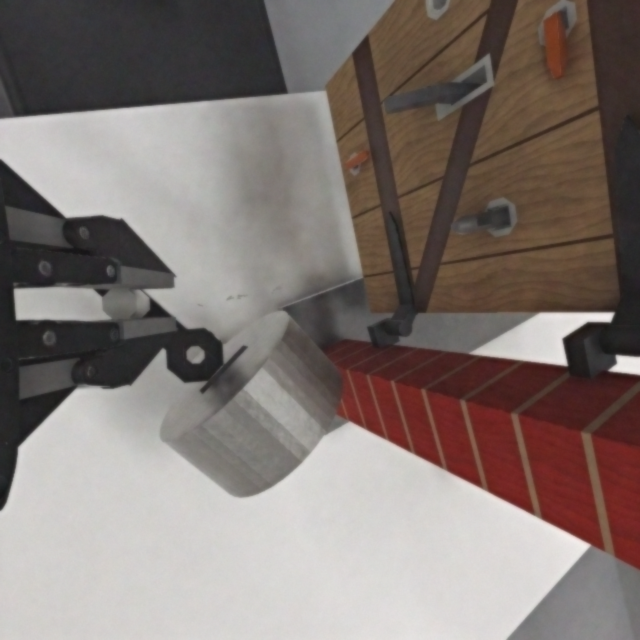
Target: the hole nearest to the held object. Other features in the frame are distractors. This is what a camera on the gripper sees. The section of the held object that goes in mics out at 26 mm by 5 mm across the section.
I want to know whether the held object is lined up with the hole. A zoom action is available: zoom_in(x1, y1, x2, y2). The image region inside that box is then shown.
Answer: zoom_in(120, 280, 300, 460)
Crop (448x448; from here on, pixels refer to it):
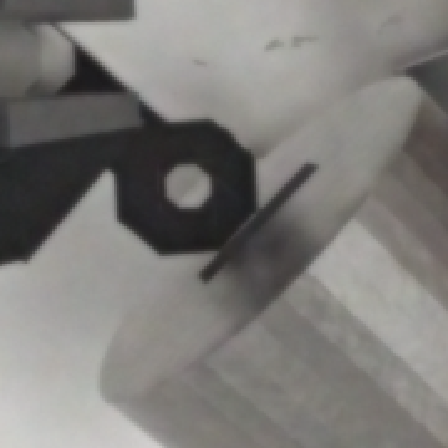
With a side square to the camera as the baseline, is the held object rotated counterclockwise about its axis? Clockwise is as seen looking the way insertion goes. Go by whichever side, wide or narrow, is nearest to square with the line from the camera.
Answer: No
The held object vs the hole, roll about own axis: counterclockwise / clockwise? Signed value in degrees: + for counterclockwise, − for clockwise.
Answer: -11
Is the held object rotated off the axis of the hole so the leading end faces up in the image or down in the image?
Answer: Up
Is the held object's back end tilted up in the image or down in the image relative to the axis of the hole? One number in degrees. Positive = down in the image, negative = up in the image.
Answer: 2
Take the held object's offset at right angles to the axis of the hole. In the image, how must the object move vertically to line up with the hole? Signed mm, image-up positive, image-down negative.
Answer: +3.9 mm
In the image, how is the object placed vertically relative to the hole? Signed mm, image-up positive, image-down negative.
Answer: -3.9 mm
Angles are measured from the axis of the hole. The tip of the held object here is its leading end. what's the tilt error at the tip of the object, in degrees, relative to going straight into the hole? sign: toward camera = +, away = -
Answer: +9°
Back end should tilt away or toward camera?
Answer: toward
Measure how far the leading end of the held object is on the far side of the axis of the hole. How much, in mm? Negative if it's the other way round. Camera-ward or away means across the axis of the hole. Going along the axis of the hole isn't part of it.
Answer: -1.2
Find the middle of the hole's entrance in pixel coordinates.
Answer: x=258, y=220
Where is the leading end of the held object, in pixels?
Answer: x=238, y=229
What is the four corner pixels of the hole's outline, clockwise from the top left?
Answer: x=306, y=162, x=320, y=165, x=205, y=285, x=196, y=275
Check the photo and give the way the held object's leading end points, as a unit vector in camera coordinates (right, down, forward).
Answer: [0.71, 0.68, 0.18]
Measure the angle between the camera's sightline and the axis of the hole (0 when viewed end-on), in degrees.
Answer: 76
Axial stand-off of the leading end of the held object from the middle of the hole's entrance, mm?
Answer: 1.9 mm
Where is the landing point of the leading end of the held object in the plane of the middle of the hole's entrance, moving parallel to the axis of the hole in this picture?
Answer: x=245, y=235
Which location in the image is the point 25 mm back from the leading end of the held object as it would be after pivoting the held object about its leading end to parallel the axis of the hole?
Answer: x=144, y=141
